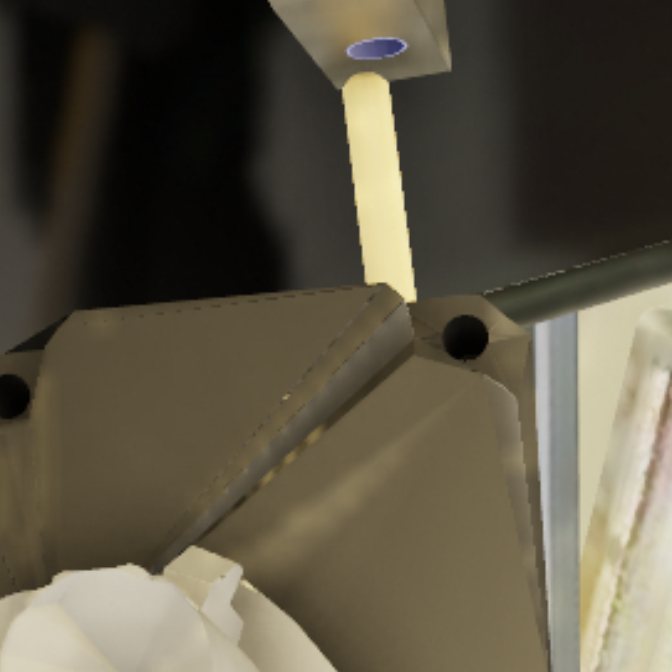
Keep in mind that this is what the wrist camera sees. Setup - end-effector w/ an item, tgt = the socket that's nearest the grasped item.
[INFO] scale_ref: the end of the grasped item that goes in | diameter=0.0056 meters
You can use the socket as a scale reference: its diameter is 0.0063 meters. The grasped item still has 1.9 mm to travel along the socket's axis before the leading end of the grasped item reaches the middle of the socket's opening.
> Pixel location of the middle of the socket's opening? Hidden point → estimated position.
(376, 48)
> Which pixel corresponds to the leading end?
(364, 77)
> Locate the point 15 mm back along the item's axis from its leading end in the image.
(381, 213)
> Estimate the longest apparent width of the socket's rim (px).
54 px
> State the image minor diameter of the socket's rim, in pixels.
18 px
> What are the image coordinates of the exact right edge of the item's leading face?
(387, 74)
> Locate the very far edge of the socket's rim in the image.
(377, 57)
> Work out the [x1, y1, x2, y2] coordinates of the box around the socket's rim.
[349, 39, 403, 58]
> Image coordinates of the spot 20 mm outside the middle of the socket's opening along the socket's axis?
(398, 233)
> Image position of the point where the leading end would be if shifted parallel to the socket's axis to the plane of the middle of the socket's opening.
(362, 60)
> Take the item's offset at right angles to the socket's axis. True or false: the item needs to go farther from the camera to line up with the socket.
False
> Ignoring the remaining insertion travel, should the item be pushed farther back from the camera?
No.
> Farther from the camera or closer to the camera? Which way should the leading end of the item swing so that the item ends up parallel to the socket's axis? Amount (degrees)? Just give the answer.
0°
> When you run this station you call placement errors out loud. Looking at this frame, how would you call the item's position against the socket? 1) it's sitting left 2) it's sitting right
1
